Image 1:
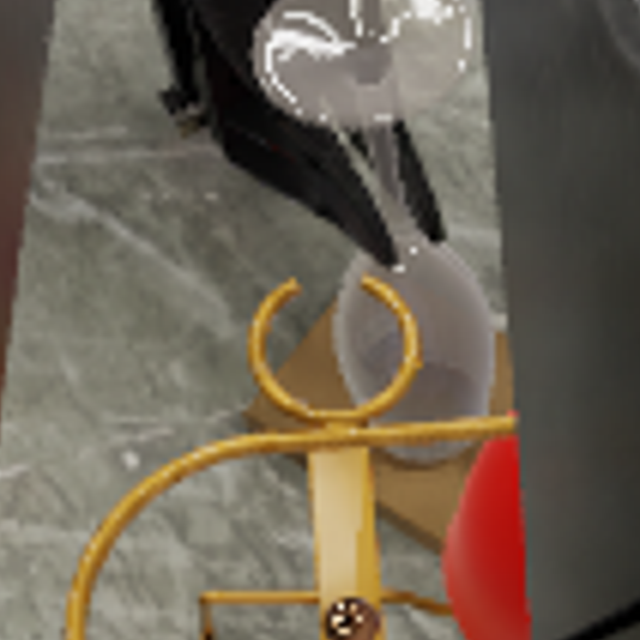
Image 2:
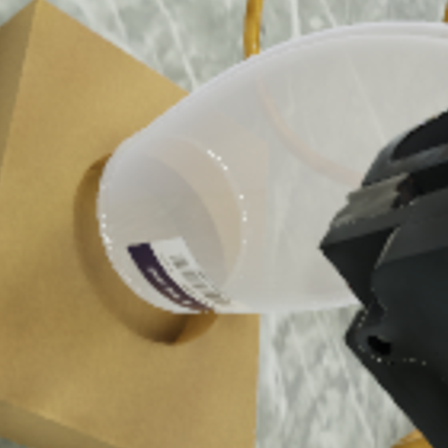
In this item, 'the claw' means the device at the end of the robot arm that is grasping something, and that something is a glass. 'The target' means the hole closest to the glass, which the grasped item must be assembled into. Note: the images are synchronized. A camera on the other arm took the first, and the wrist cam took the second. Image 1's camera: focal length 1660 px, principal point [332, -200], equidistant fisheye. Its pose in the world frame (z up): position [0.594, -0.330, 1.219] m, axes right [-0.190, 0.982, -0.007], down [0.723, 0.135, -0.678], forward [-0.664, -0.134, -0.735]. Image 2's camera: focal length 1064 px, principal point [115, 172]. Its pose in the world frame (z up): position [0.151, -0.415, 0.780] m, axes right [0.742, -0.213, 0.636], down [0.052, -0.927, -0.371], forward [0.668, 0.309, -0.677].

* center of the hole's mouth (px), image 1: [416, 409]
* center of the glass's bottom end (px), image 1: [427, 409]
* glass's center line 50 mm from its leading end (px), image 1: [416, 343]
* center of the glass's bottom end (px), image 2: [174, 219]
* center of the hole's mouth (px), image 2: [153, 245]
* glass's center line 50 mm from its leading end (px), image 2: [310, 174]
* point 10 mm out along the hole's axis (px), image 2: [179, 232]
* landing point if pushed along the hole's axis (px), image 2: [155, 229]
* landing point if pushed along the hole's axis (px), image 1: [426, 416]
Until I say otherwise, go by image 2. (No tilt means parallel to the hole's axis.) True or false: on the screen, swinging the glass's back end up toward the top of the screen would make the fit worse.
False
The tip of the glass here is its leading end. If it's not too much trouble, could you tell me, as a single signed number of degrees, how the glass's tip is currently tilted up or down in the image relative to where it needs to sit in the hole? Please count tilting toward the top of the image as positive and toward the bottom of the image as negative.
+5°
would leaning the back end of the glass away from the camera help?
yes
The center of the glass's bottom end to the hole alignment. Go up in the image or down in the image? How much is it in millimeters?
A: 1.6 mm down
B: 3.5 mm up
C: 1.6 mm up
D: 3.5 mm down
D
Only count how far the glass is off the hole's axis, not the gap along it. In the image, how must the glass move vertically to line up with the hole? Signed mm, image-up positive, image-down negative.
-3.5 mm
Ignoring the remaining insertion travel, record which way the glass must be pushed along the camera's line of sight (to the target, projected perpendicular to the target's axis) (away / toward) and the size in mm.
Toward, 3.6 mm
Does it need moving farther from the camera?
No.
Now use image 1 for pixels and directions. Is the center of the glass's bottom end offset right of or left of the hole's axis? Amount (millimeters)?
right, 4.3 mm
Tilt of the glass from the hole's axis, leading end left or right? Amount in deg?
right, 8°
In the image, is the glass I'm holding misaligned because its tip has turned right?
Yes
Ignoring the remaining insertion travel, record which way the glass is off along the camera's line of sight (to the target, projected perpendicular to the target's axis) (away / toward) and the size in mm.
Toward, 2.6 mm
